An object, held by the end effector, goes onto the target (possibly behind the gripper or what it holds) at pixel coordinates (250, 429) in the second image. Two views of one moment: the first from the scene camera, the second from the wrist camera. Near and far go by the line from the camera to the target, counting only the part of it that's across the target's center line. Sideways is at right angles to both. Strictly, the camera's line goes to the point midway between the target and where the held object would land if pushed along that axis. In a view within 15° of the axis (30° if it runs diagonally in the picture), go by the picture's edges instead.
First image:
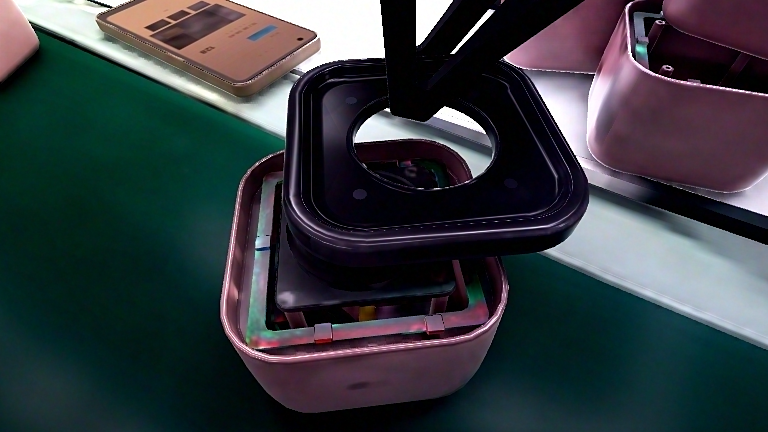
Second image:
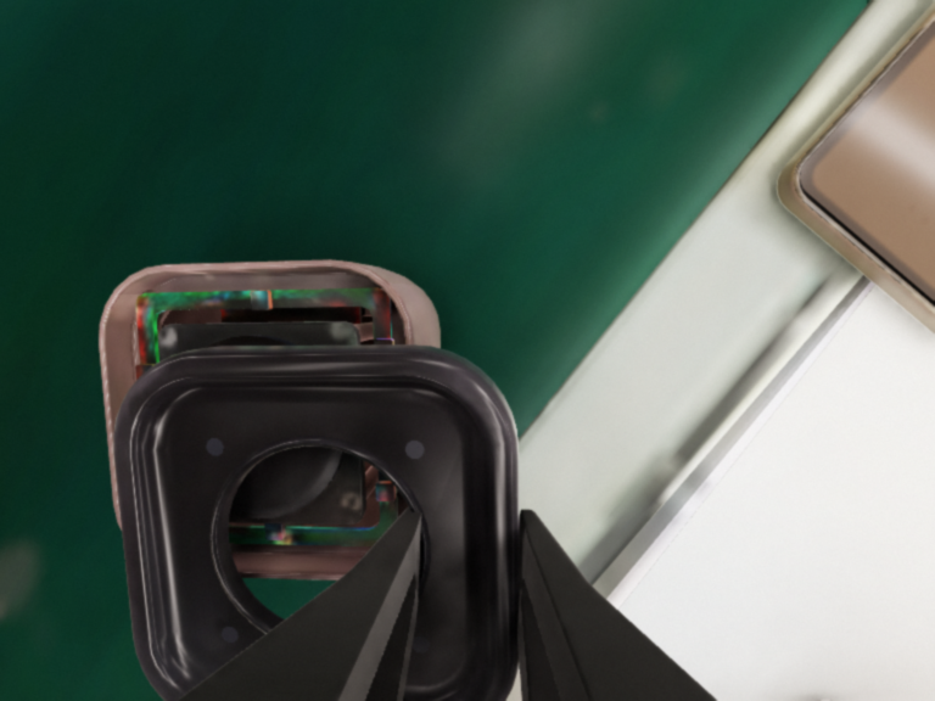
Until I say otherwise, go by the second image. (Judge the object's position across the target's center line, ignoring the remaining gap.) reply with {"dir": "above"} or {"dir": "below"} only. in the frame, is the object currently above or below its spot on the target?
{"dir": "below"}
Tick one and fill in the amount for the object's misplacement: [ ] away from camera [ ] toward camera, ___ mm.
Toward camera, 2.7 mm
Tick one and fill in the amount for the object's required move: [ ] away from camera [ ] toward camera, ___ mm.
Away from camera, 2.7 mm
